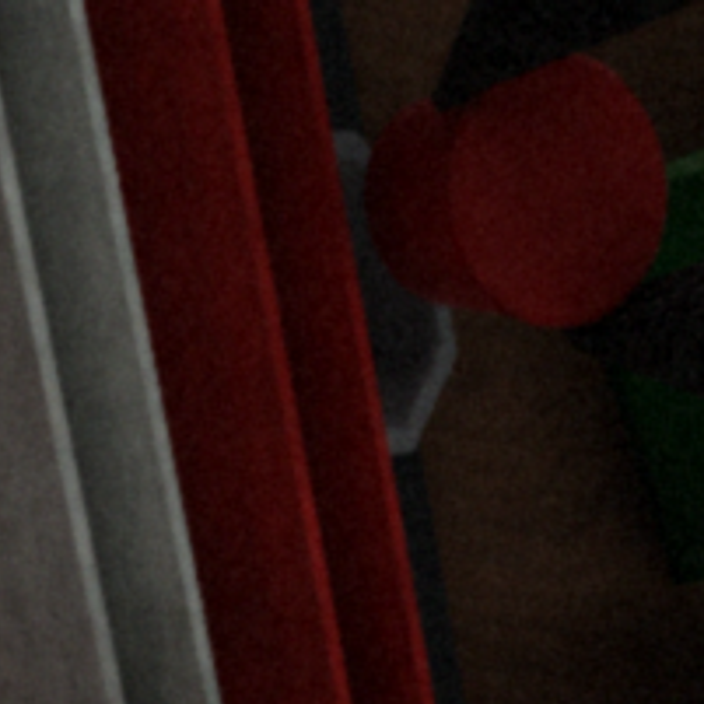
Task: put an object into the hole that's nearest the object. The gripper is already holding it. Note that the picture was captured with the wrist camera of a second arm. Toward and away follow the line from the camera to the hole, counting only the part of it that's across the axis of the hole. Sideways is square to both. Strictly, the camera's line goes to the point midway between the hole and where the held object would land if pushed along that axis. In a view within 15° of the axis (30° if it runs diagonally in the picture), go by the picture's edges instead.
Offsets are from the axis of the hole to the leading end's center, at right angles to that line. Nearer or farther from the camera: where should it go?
farther

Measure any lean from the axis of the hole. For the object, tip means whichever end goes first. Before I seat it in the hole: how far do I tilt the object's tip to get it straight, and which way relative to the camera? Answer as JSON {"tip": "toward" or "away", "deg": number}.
{"tip": "toward", "deg": 17}

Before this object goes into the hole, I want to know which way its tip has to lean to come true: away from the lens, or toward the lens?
Toward the lens

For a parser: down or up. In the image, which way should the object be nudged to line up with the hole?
down

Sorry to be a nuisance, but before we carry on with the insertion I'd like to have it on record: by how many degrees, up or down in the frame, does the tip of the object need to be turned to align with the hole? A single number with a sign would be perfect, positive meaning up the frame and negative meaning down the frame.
-5°
